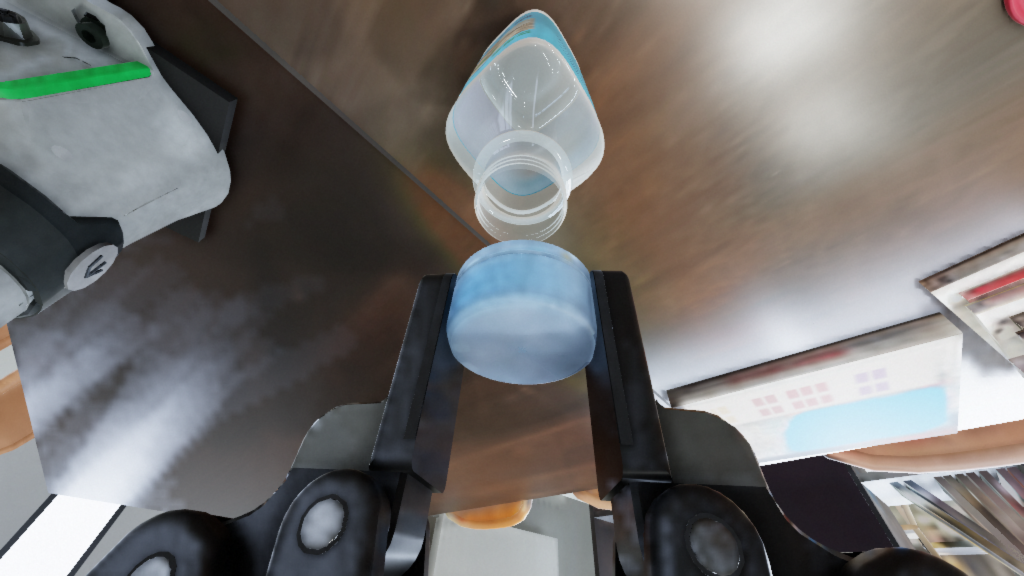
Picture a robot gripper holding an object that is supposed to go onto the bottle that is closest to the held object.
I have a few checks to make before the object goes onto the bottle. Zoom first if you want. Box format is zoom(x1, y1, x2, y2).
zoom(370, 120, 650, 400)
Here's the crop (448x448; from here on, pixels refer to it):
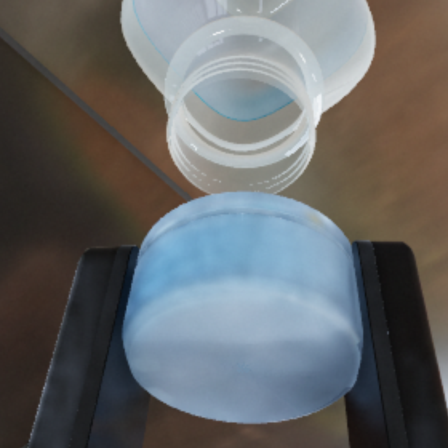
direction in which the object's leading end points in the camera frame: [0.06, -0.72, 0.69]
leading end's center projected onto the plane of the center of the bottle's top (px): (251, 156)
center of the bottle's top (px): (240, 143)
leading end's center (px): (246, 275)
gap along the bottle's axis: 30.3 mm
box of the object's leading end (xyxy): [138, 189, 357, 339]
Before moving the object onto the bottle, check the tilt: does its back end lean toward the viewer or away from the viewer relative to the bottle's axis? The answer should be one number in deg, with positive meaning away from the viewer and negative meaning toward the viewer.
1.0
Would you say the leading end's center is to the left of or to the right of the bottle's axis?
right
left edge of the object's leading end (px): (139, 268)
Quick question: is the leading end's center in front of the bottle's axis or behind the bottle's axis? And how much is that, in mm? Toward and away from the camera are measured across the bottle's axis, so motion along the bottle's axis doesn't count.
2.6 mm behind
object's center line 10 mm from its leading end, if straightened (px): (243, 330)
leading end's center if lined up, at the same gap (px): (231, 261)
